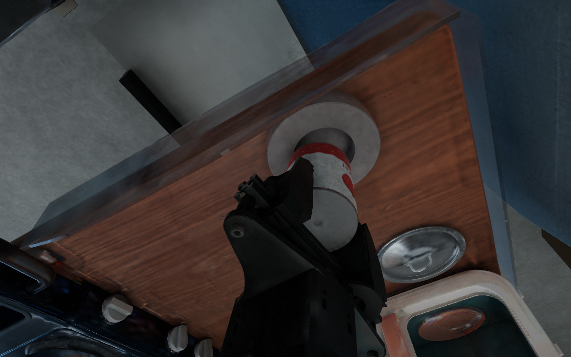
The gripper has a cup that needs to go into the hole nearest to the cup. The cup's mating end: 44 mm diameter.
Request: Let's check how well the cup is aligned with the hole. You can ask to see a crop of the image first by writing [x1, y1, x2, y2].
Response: [220, 100, 410, 290]
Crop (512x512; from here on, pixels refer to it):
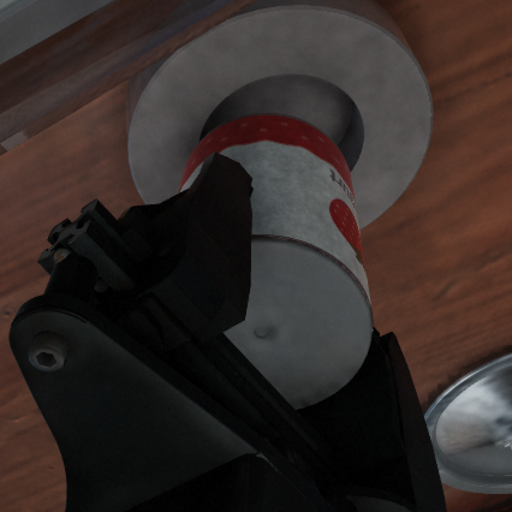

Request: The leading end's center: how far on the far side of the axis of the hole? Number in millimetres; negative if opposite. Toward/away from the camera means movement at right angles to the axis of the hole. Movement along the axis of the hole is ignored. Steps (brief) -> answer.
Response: Leading end at [266, 188], hole at [281, 146]
Gap along the axis ≈ 15.0 mm
Pushed straight in, it lands at [257, 154]
Its miss has a component of 1.3 px further from the camera
Scale that way ≈ 2.93 px/mm
Offset = 1.3 / 2.93 = 0.4 mm
Answer: 0.4

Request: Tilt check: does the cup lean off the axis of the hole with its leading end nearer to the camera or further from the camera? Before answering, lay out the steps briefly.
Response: Leading end at [266, 188]
50 mm back along its center line: [262, 302]
If it were straight, that would be at [301, 330]
The difference has a component of 31.6 px nearer to the camera
At about 3.18 px/mm, that's 31.6 / 3.18 = 9.9 mm
Its rear end leans asin(9.9 / 50) = 11° that way, so its leading end points further from the camera
Answer: Further

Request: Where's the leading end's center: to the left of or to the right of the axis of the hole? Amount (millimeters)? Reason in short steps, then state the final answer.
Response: Leading end at [266, 188], hole at [281, 146]
Gap along the axis ≈ 15.0 mm
Pushed straight in, it lands at [257, 154]
Its miss has a component of 24.9 px to the left
Scale that way ≈ 3.71 px/mm
Offset = 24.9 / 3.71 = 6.7 mm
Answer: 6.7 mm left

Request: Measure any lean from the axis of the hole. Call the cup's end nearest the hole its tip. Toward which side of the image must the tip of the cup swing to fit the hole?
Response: Left

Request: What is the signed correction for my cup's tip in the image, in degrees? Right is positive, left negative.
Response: -7°

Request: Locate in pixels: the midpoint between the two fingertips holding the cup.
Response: [271, 281]

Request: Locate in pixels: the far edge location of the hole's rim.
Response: [296, 207]

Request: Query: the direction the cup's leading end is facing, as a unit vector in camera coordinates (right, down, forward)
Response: [0.10, -0.51, 0.86]
